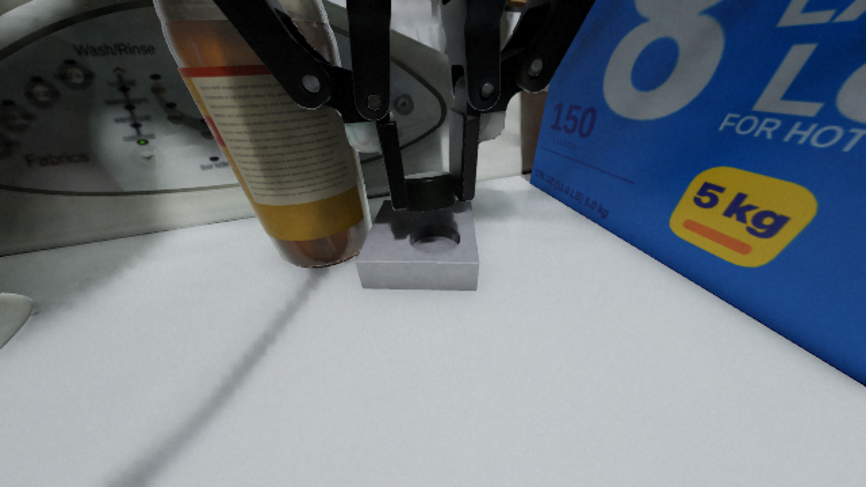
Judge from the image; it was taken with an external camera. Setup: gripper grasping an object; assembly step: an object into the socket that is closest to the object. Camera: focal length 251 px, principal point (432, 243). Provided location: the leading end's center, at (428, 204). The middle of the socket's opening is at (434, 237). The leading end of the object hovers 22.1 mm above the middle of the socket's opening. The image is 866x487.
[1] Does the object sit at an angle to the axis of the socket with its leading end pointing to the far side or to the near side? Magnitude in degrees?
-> 16° to the near side
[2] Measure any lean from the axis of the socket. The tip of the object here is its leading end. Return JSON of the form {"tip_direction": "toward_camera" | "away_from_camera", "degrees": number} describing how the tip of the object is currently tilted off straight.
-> {"tip_direction": "toward_camera", "degrees": 16}
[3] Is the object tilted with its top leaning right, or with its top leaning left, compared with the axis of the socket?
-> left
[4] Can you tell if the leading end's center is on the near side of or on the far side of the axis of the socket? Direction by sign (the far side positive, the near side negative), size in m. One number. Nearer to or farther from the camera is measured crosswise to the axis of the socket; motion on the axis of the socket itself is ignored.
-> -0.001
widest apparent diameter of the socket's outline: 51 px
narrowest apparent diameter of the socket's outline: 29 px
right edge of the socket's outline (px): (460, 236)
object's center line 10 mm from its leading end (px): (426, 185)
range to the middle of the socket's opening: 14.7 cm
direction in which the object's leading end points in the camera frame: [0.10, 0.93, 0.35]
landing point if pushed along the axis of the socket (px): (430, 239)
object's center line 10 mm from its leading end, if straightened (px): (428, 187)
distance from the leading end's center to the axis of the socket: 0.003 m
